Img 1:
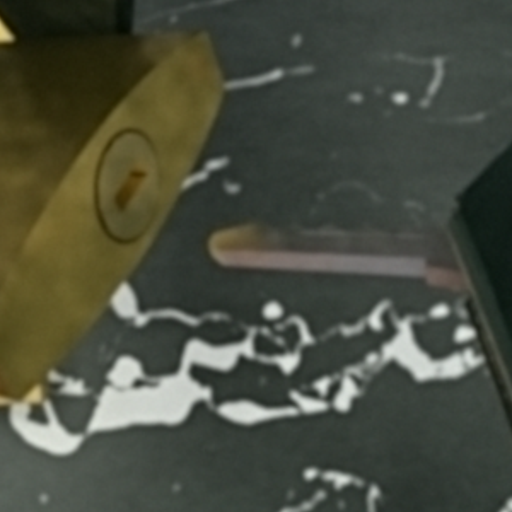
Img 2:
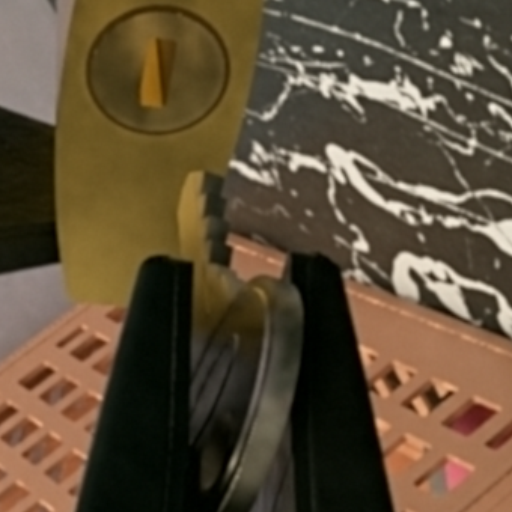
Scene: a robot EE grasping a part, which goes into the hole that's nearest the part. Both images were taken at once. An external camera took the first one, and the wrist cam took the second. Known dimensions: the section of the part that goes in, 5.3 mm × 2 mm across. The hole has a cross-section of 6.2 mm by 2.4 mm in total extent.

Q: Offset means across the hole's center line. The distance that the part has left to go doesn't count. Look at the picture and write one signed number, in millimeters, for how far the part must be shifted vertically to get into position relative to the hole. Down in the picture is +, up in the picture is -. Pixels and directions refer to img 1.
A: -5 mm

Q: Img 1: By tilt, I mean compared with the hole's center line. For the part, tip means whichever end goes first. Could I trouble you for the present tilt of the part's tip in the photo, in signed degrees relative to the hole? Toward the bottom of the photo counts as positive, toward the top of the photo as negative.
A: +2.6°

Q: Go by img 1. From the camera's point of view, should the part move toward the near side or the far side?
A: Toward the far side.

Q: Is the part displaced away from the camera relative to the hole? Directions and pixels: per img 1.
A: No

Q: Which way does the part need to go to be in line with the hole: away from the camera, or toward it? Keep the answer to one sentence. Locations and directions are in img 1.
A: It needs to go away from the camera.

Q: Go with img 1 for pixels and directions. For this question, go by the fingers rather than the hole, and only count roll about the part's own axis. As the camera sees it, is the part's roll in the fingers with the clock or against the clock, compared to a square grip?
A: with the clock

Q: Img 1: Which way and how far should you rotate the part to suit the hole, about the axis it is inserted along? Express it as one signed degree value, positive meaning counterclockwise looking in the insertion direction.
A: +11.2°

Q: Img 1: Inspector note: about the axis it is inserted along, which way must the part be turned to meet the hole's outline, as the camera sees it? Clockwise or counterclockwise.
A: counterclockwise
